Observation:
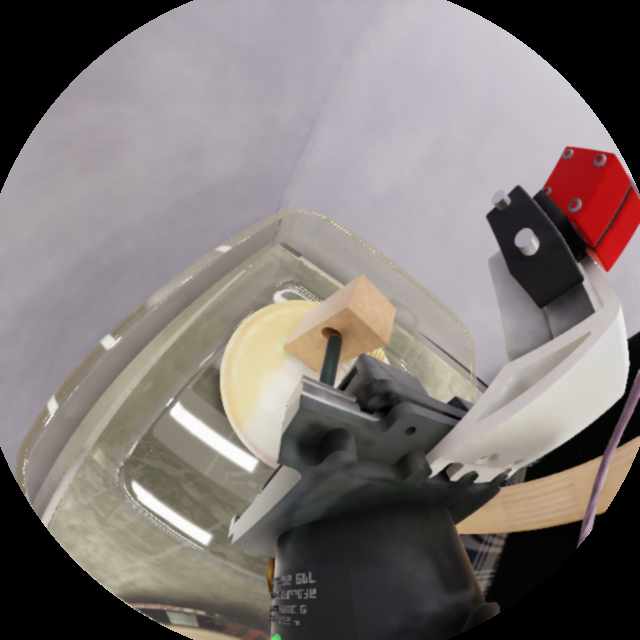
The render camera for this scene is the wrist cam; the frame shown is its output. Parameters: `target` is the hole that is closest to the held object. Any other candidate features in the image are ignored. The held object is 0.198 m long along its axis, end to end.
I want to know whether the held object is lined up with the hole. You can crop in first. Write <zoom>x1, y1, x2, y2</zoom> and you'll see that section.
<zoom>300, 300, 400, 400</zoom>
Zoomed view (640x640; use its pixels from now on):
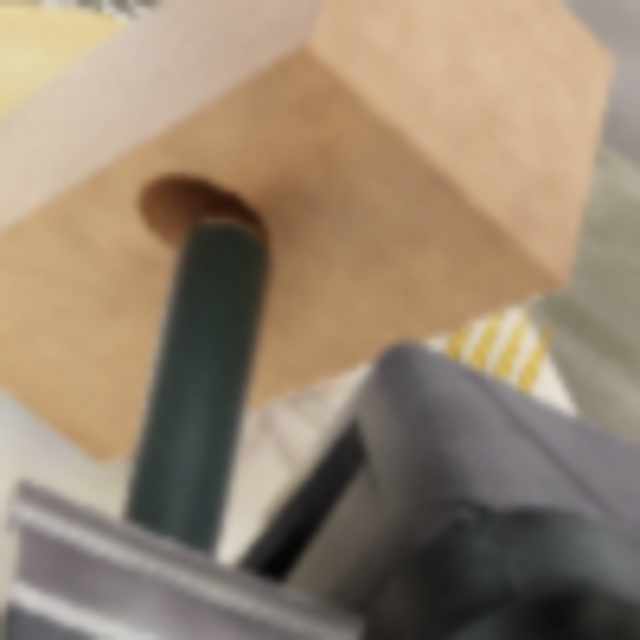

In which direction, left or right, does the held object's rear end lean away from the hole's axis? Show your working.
Leading end at [229, 236]
30 mm back along its center line: [193, 422]
If it were straight, that would be at [150, 416]
The difference has a component of 40.7 px right
At about 8.39 px/mm, that's 40.7 / 8.39 = 4.9 mm
Its rear end leans asin(4.9 / 30) = 9° that way, so its leading end points left
Final answer: Right

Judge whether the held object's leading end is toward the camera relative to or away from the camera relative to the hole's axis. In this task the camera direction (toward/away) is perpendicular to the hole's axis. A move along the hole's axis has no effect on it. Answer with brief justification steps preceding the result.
Leading end at [229, 236], hole at [203, 222]
Gap along the axis ≈ 2.3 mm
Pushed straight in, it lands at [235, 224]
Its miss has a component of 11.2 px toward the camera
Scale that way ≈ 4.71 px/mm
Offset = 11.2 / 4.71 = 2.4 mm
Final answer: Toward
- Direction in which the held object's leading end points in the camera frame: [0.19, -0.69, 0.70]
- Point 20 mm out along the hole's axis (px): [151, 336]
